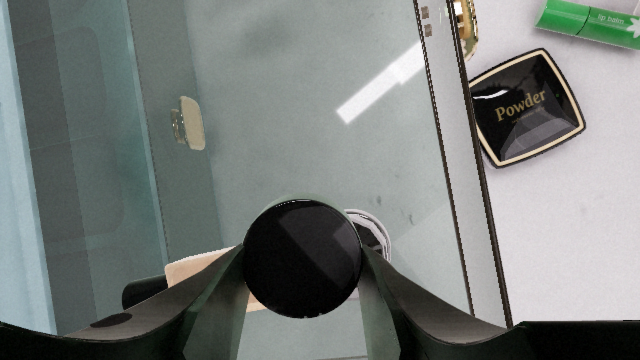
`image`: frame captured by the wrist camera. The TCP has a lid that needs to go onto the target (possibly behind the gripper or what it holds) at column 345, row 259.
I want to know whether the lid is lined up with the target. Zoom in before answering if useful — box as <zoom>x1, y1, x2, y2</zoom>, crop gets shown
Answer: <zoom>130, 90, 400, 360</zoom>
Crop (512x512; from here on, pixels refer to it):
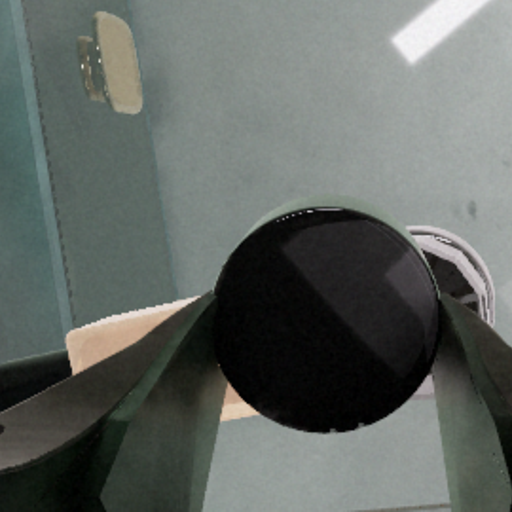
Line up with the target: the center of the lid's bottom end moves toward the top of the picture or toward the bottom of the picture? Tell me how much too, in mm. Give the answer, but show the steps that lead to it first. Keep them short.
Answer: Leading end at (329, 297), target at (407, 321)
Gap along the axis ≈ 20.6 mm
Pushed straight on, it lands at (348, 281)
Its miss has a component of 37.6 px toward the top of the picture
Scale that way ≈ 4.06 px/mm
Offset = 37.6 / 4.06 = 9.3 mm
Answer: down, 9.3 mm
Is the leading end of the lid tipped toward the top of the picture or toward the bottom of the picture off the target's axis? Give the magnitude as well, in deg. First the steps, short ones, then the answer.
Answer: Leading end at (329, 297)
10 mm back along its center line: (327, 310)
If it were straight, that would be at (317, 306)
The difference has a component of 4.4 px toward the bottom of the picture
At about 4.89 px/mm, that's 4.4 / 4.89 = 0.9 mm
Its back end leans asin(0.9 / 10) = 5° that way, so its leading end points toward the top of the picture
Answer: up, 5 degrees
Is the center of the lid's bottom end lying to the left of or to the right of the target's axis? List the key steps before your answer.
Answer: Leading end at (329, 297), target at (407, 321)
Gap along the axis ≈ 20.6 mm
Pushed straight on, it lands at (348, 281)
Its miss has a component of 59.8 px left
Scale that way ≈ 4.01 px/mm
Offset = 59.8 / 4.01 = 14.9 mm
Answer: left
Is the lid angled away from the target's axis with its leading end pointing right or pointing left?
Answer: left
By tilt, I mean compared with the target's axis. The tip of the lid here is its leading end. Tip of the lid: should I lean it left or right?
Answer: Right.
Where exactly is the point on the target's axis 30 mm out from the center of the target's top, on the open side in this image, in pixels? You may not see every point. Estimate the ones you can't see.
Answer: (390, 354)
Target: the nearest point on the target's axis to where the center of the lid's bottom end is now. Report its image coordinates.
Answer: (396, 342)
